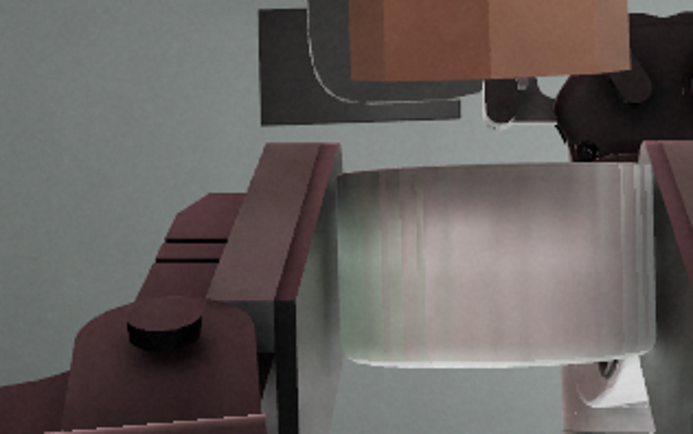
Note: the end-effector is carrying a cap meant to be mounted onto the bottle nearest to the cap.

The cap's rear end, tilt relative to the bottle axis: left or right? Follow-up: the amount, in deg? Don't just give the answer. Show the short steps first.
Leading end at (495, 170)
10 mm back along its center line: (498, 283)
If it were straight, that would be at (498, 281)
The difference has a component of 0.6 px left
At about 11.14 px/mm, that's 0.6 / 11.14 = 0.1 mm
Its rear end leans asin(0.1 / 10) = 1° that way, so its leading end points right
=> Left, 1°
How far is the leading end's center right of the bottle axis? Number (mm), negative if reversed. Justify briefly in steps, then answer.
Leading end at (495, 170), bottle at (491, 75)
Gap along the axis ≈ 8.9 mm
Pushed straight on, it lands at (491, 71)
Its miss has a component of 0.5 px right
Scale that way ≈ 11.4 px/mm
Offset = 0.5 / 11.4 = 0.0 mm
=> 0.0
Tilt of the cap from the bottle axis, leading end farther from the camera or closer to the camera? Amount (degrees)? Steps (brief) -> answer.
Leading end at (495, 170)
10 mm back along its center line: (498, 283)
If it were straight, that would be at (498, 281)
The difference has a component of 2.2 px closer to the camera
At about 1.72 px/mm, that's 2.2 / 1.72 = 1.3 mm
Its rear end leans asin(1.3 / 10) = 7° that way, so its leading end points farther from the camera
=> Farther, 7°
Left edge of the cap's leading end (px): (336, 174)
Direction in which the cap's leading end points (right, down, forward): [-0.03, -0.98, 0.19]
